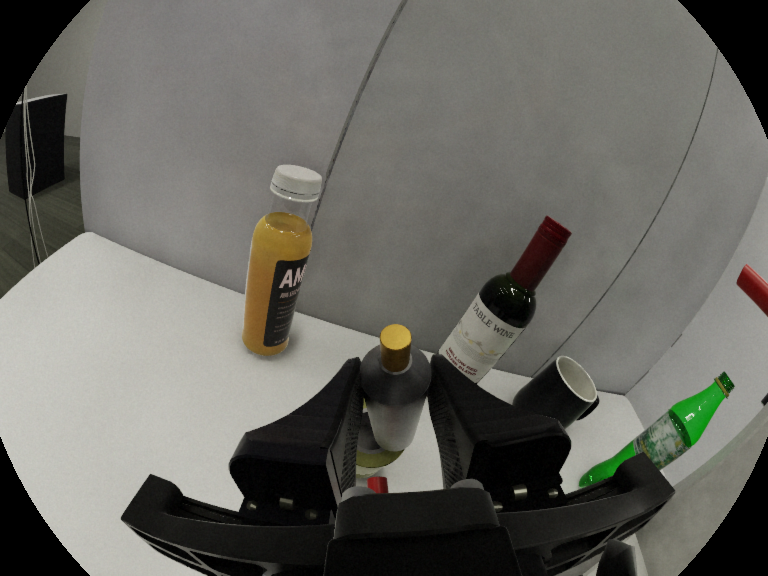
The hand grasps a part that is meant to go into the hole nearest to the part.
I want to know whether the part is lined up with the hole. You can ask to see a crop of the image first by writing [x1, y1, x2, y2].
[300, 320, 490, 510]
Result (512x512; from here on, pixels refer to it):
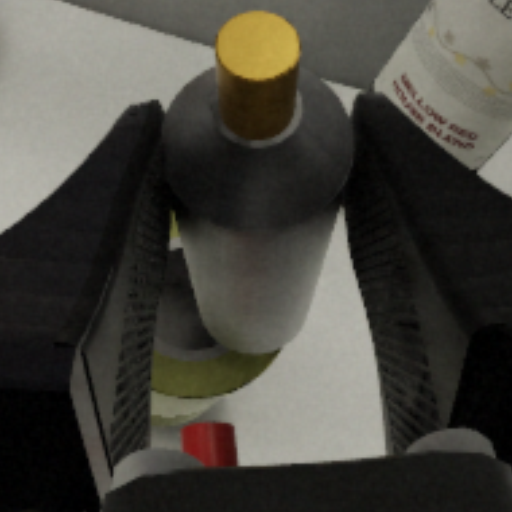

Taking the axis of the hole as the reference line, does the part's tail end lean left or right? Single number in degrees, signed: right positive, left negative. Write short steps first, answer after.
Leading end at (254, 303)
50 mm back along its center line: (255, 245)
If it were straight, that would be at (308, 246)
The difference has a component of 51.6 px left
At about 4.89 px/mm, that's 51.6 / 4.89 = 10.6 mm
Its tail end leans asin(10.6 / 50) = 12° that way, so its leading end points right
So: -12

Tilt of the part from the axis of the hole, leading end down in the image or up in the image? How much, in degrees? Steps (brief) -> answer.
Leading end at (254, 303)
50 mm back along its center line: (255, 245)
If it were straight, that would be at (308, 246)
The difference has a component of 1.3 px up in the image
At about 4.66 px/mm, that's 1.3 / 4.66 = 0.3 mm
Its tail end leans asin(0.3 / 50) = 0° that way
So: 0°

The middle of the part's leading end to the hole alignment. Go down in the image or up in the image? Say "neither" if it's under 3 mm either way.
neither
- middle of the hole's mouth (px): (191, 298)
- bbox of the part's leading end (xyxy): [199, 253, 308, 355]
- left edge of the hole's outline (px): (136, 294)
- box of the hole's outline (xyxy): [136, 247, 245, 350]
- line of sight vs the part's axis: 14°
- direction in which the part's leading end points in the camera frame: [0.03, 0.68, 0.73]
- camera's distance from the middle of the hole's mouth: 20.7 cm

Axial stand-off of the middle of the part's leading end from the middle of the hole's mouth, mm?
Hard to tell from this far: about 0 to 10 mm. A closer look would settle it.
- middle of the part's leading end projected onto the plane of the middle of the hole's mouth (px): (249, 308)
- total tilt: 12°
